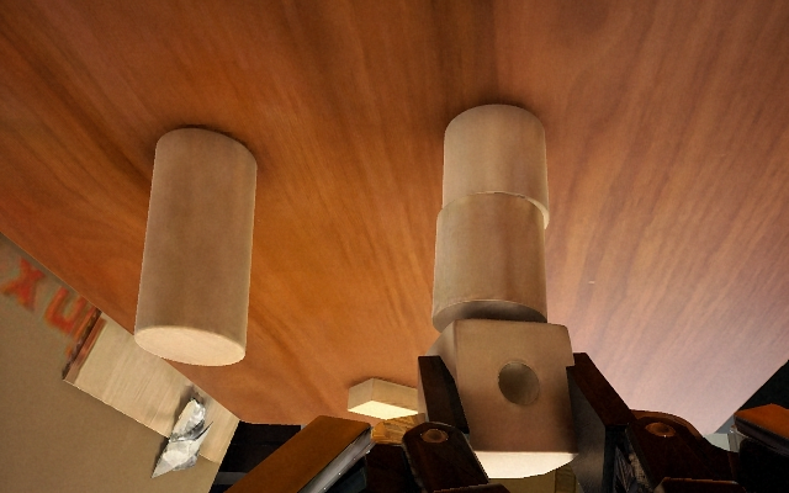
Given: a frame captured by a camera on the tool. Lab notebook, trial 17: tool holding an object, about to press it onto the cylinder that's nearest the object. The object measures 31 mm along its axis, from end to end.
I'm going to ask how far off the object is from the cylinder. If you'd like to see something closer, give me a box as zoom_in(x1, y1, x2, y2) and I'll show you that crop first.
zoom_in(400, 260, 630, 490)
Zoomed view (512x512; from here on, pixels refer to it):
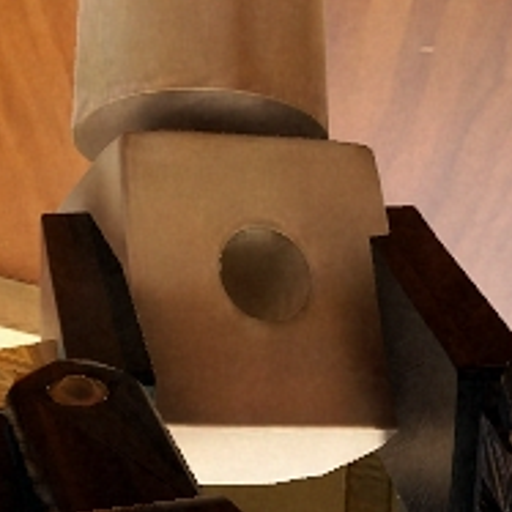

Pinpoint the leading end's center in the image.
(201, 181)

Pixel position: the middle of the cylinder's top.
(198, 143)

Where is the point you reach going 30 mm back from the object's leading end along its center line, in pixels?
(229, 455)

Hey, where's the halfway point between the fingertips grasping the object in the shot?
(222, 290)

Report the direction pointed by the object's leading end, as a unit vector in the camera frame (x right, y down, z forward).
[-0.03, -0.88, 0.48]

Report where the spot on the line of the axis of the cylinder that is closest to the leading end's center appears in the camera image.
(199, 171)

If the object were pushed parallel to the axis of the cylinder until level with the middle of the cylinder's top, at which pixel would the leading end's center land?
(201, 153)

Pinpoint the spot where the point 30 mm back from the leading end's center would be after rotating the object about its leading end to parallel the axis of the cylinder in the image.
(203, 455)

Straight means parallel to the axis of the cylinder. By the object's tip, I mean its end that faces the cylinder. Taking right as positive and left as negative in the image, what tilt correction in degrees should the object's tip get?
5°

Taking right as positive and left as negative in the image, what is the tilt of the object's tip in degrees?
-5°

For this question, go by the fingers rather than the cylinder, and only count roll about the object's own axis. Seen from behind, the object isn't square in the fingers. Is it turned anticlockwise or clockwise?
clockwise

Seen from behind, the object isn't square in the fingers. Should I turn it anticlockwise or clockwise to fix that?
anticlockwise

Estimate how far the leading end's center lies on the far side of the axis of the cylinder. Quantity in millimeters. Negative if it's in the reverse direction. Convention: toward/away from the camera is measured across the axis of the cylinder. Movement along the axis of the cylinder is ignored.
3

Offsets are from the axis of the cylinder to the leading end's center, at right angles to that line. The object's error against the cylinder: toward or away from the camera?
Away
